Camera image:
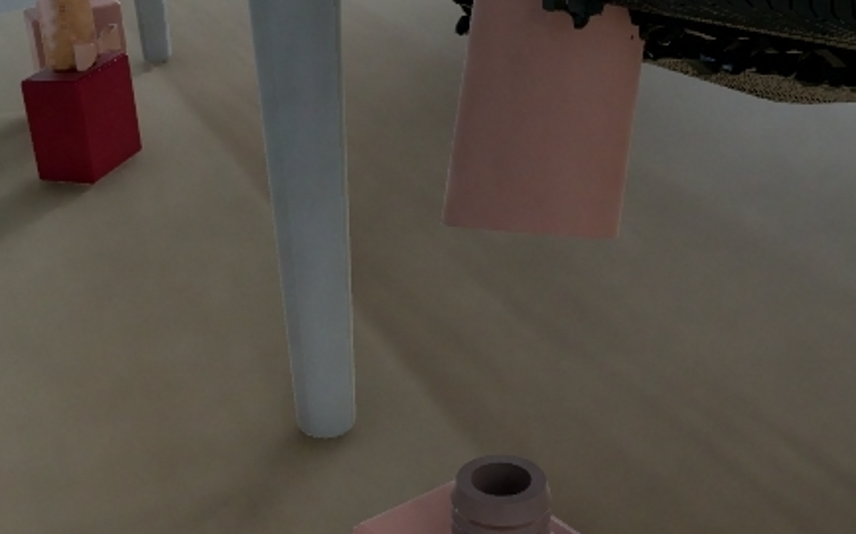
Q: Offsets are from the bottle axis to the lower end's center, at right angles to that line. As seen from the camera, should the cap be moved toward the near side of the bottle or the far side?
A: near

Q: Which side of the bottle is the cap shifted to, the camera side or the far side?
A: The far side, 0.9 mm.

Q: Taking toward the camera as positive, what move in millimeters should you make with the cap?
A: 0.9 mm

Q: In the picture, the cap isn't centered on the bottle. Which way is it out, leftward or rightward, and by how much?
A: Rightward, 2.3 mm

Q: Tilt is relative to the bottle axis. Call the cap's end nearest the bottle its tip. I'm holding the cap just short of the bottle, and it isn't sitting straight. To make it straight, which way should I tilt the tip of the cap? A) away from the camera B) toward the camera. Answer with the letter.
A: A

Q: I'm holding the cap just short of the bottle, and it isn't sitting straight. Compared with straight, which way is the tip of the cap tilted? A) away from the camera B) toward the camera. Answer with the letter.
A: B

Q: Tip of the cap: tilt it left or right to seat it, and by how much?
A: Right by 7°

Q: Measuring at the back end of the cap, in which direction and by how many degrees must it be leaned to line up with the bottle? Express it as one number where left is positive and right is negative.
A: +7°

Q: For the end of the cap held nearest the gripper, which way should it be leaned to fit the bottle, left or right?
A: left
